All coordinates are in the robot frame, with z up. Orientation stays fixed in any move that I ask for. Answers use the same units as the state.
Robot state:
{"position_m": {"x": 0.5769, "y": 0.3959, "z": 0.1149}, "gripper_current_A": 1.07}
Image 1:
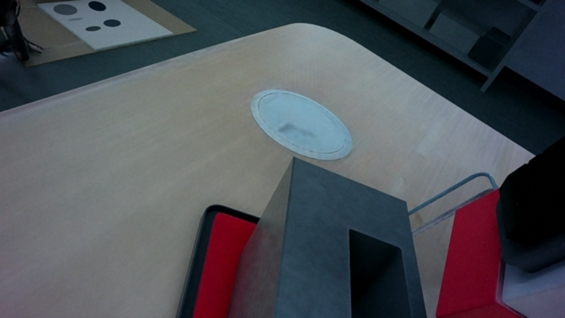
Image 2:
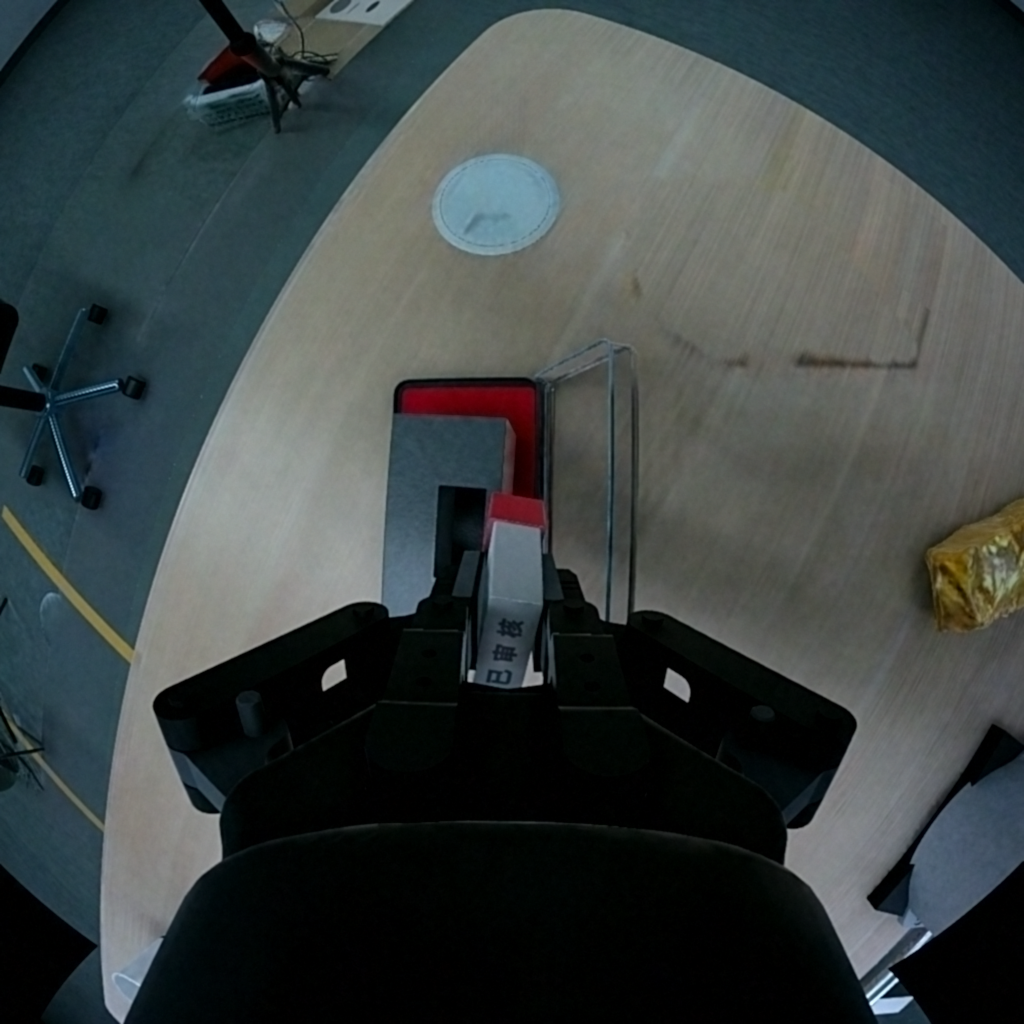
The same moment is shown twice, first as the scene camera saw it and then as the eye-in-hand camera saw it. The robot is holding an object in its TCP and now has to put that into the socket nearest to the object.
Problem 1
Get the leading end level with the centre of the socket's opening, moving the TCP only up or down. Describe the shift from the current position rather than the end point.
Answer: {"x": 0.0000, "y": 0.0000, "z": -0.0158}
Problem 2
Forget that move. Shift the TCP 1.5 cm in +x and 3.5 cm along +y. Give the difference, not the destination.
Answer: {"x": 0.0150, "y": 0.0350, "z": 0.0000}
